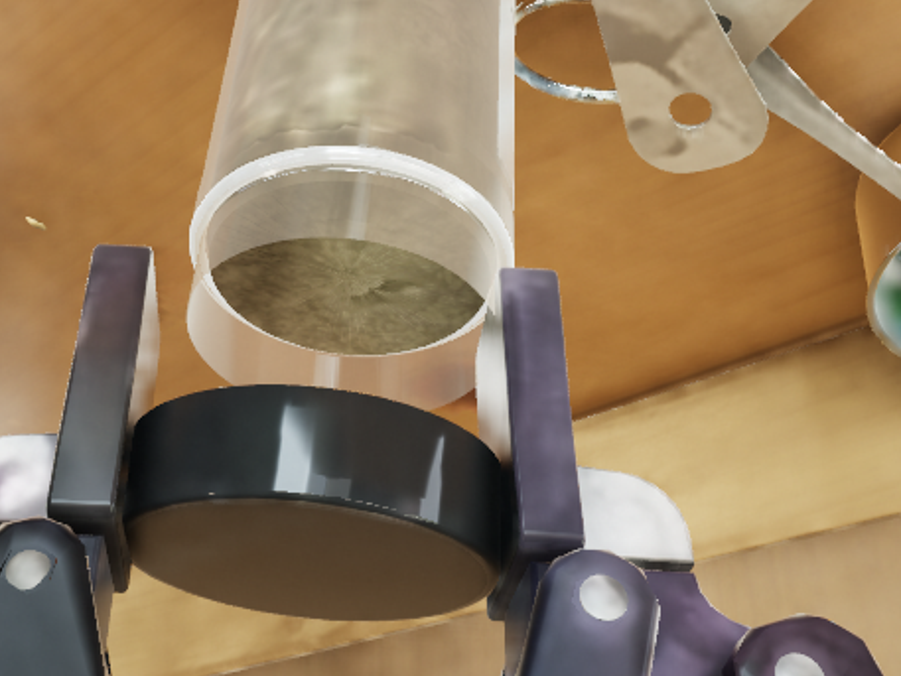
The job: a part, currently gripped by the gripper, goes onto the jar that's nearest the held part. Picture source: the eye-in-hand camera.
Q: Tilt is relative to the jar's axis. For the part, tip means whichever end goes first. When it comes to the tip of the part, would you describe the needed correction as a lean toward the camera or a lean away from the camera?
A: Away
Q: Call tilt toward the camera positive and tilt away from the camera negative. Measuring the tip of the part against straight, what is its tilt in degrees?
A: +7.0°
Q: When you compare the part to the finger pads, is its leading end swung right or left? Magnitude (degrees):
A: 2.7 deg right
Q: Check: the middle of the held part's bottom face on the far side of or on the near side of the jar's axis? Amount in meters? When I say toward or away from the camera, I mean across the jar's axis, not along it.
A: 0.0020 m to the far side
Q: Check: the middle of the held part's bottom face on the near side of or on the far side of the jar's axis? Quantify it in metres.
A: 0.0020 m to the far side
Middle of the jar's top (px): (347, 275)
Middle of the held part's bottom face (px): (314, 465)
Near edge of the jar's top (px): (358, 181)
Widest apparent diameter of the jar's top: 283 px
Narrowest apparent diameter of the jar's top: 172 px
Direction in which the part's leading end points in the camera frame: [0.11, -0.85, 0.51]
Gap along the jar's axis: 0.0275 m
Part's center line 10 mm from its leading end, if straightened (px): (305, 541)
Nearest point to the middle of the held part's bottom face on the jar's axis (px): (328, 458)
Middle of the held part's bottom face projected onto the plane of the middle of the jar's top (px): (335, 283)
